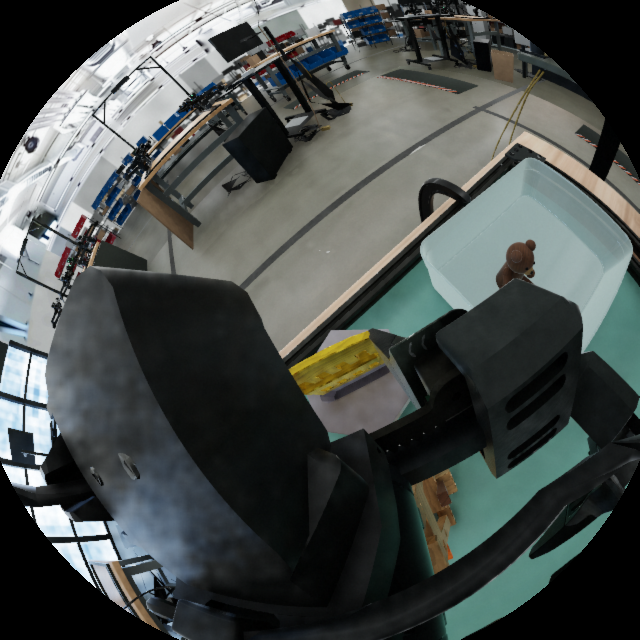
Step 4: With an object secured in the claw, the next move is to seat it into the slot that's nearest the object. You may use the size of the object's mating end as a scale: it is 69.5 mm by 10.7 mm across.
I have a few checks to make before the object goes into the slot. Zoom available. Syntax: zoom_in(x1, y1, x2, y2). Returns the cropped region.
zoom_in(300, 310, 440, 450)
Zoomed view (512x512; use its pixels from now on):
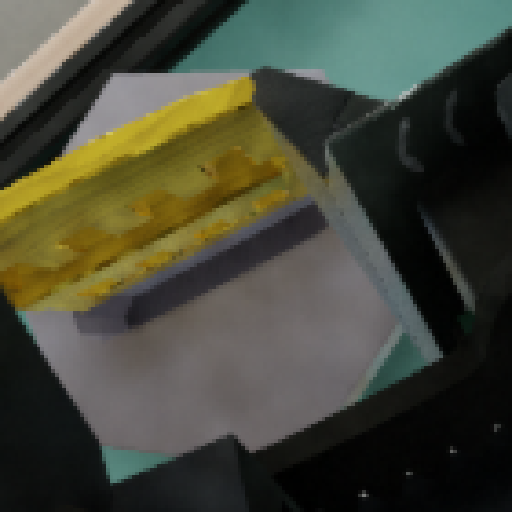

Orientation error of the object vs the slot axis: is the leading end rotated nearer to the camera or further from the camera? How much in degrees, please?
Further, 1.4°

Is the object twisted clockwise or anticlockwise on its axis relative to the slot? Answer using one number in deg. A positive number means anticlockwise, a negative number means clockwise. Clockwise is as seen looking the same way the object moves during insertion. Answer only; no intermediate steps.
0.2

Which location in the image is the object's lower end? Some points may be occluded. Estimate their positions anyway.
(197, 243)

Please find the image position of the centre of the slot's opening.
(200, 262)

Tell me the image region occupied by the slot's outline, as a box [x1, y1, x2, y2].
[74, 176, 334, 341]

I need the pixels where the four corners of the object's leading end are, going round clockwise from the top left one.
(76, 294), (314, 168), (324, 186), (84, 311)

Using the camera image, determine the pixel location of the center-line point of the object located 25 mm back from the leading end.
(168, 233)

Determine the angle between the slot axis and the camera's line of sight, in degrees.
16.7°

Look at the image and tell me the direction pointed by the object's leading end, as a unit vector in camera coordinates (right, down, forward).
[0.39, 0.31, 0.87]

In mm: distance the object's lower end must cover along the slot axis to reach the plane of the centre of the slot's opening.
Unclear from this far: roughly 0 to 9 mm. A closer look would help.

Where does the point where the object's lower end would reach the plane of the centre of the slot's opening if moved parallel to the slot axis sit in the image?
(200, 244)
